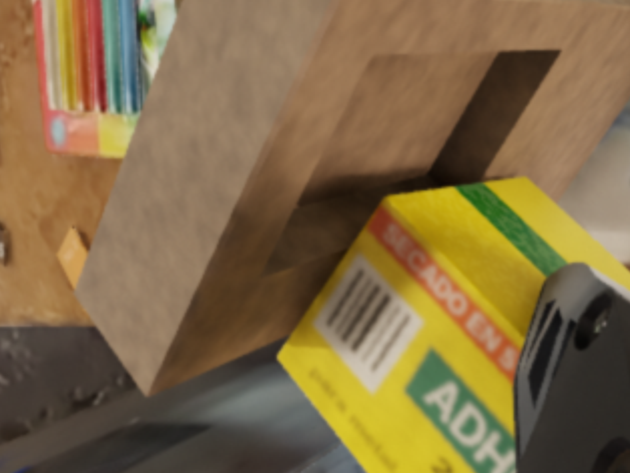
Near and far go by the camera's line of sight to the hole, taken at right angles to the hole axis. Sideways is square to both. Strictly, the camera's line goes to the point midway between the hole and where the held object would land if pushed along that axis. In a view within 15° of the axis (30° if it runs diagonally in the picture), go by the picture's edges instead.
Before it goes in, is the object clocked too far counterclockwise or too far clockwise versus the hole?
clockwise

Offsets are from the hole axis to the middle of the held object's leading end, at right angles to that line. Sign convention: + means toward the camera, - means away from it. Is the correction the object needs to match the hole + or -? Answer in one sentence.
The correction is +.

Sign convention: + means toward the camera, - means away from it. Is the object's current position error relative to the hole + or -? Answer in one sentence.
The error is -.

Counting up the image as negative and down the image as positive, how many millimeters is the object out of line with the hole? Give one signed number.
+17 mm

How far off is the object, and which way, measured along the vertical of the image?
17 mm toward the bottom

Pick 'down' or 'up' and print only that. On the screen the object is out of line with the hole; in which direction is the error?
down
